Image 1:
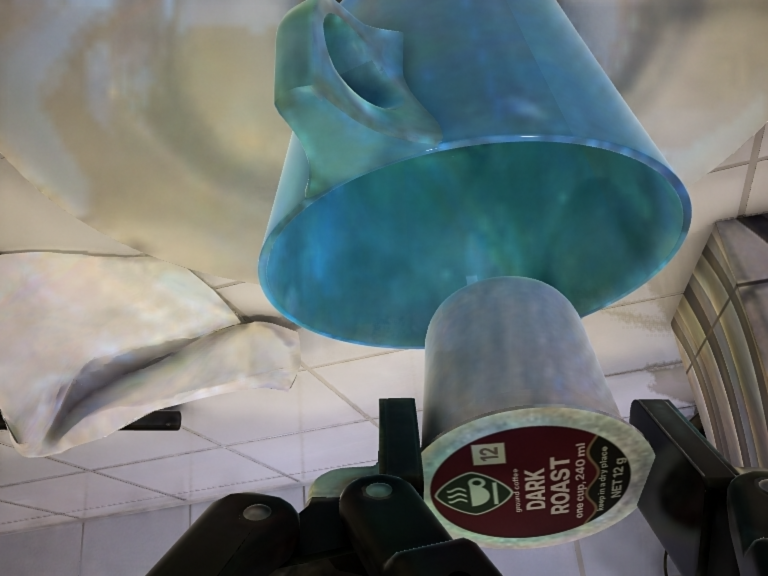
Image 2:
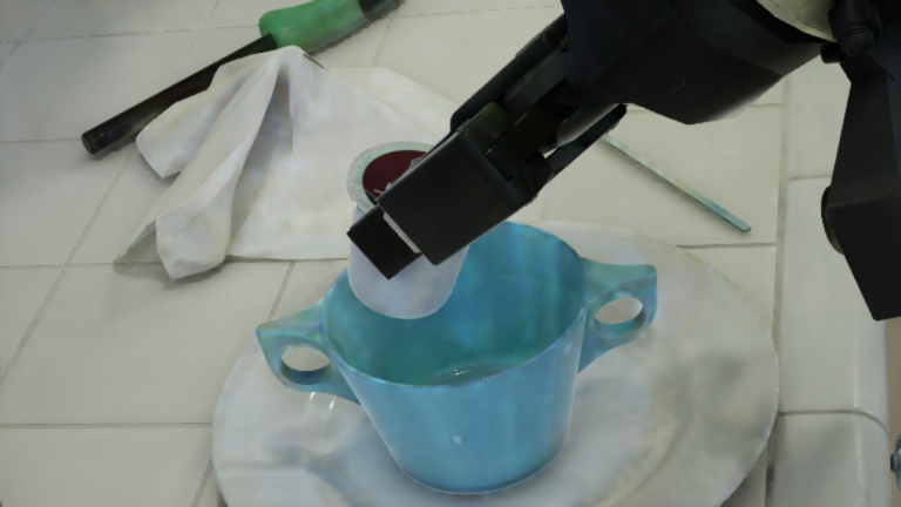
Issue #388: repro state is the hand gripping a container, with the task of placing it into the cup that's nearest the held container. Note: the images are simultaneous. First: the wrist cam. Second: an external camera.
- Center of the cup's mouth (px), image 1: (471, 268)
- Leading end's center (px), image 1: (500, 325)
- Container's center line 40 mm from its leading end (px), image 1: (524, 461)
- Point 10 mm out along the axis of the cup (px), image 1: (478, 307)
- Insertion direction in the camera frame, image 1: [-0.09, -0.89, 0.44]
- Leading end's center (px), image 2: (397, 286)
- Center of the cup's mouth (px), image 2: (453, 298)
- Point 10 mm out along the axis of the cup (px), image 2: (448, 276)
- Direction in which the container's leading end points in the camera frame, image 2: [-0.20, 0.74, 0.65]
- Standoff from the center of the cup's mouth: 8 mm
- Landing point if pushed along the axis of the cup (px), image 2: (401, 303)
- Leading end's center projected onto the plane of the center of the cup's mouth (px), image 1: (495, 297)
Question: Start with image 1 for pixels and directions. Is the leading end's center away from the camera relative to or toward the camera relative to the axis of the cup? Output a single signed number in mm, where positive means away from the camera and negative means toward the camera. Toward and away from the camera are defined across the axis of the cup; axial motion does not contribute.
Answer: 18
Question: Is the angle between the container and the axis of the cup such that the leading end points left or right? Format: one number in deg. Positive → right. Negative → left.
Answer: 0
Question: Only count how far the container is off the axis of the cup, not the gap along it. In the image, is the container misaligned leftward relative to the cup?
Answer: No
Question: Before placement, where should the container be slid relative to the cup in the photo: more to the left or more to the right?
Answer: It should be slid more to the left.
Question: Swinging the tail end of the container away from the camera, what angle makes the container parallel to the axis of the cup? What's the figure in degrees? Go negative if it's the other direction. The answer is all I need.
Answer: 21
